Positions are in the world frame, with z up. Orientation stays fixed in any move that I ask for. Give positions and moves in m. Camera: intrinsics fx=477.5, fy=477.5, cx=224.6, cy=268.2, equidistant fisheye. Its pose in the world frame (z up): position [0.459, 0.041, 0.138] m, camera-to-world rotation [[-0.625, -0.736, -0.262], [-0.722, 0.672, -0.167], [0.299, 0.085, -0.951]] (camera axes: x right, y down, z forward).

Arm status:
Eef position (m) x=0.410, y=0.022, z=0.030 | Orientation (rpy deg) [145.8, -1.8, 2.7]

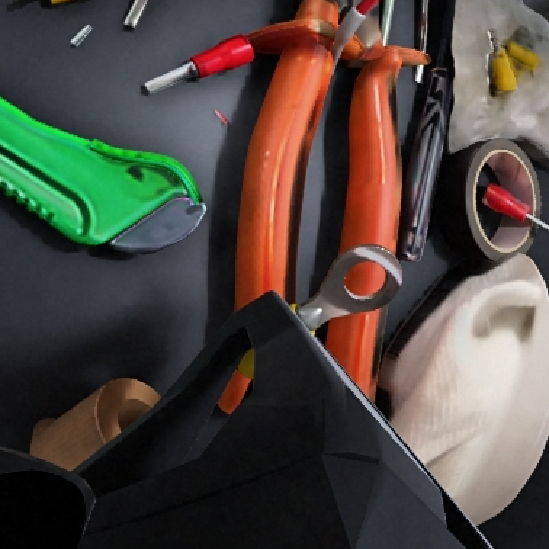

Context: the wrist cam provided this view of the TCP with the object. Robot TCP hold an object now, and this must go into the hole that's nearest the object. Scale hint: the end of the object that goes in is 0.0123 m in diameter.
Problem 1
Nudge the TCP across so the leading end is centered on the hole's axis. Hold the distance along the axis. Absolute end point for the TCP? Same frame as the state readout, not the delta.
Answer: x=0.414, y=0.027, z=0.038

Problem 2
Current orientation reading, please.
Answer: [145.8, -1.8, 2.7]
